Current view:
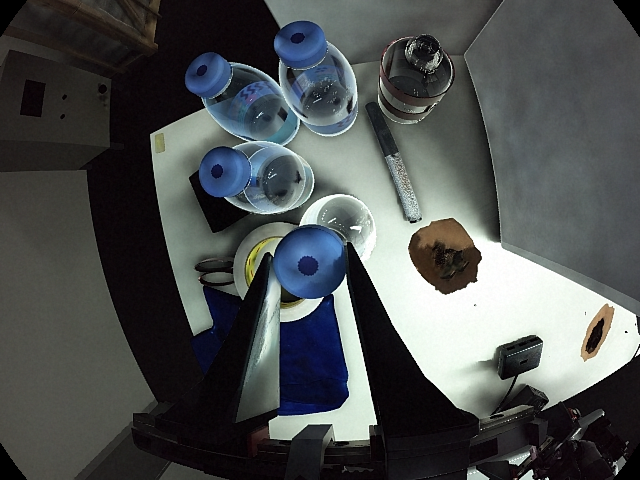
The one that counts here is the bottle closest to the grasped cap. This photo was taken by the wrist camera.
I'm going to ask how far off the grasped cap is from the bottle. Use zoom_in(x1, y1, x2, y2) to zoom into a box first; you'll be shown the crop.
zoom_in(250, 170, 390, 310)
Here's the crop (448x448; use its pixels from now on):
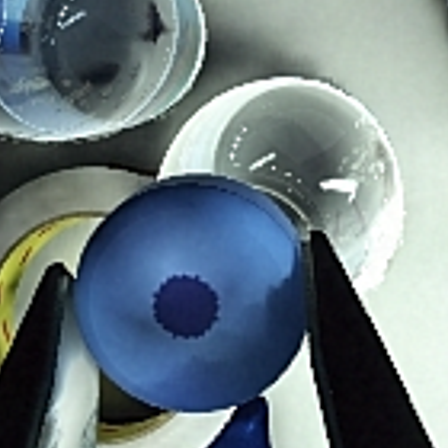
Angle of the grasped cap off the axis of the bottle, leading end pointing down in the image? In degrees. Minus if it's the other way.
-2
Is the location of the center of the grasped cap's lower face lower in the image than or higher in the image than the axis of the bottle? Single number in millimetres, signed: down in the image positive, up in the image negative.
-3.2
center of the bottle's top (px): [249, 250]
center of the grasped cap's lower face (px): [199, 281]
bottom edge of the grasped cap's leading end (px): [200, 383]
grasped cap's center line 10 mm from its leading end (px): [190, 302]
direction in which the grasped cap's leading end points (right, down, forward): [0.10, -0.20, 0.97]
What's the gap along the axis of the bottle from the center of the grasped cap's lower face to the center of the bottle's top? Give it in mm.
Unclear when looking along the axis: about 26 to 42 mm. A look from the side would help.
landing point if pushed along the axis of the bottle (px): [238, 233]
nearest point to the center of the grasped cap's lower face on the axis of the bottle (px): [214, 304]
